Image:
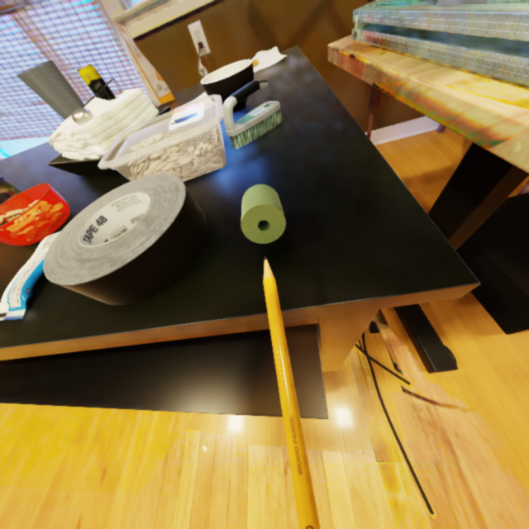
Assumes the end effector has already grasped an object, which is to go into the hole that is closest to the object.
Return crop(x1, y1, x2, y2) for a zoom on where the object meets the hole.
crop(210, 200, 320, 310)
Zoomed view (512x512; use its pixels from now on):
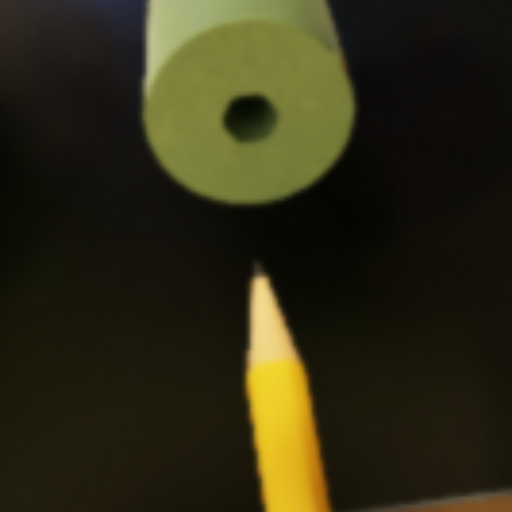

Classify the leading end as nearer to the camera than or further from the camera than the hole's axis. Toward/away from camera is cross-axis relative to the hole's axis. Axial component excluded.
Further

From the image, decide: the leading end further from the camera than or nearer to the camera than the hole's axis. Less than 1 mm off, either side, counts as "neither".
Further

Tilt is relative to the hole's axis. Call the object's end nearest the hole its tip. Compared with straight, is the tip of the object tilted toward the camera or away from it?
The tip is tilted 20.3° toward the camera.

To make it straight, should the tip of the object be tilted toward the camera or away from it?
The tip should be tilted 20.3° away from the camera.

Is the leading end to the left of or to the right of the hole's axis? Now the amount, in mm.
1.7 mm left

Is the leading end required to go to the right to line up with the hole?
Yes

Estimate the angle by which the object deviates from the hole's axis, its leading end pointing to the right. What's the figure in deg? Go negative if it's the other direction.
-2.2

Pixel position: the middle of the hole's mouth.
(250, 119)

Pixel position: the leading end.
(257, 262)

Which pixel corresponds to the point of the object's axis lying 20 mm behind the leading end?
(278, 392)

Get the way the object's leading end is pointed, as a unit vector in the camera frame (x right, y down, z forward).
[-0.14, -0.88, 0.46]

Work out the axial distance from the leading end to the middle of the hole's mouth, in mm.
32.7

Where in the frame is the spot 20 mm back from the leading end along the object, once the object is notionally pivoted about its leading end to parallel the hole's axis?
(268, 363)

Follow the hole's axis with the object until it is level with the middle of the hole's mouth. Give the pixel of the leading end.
(243, 140)
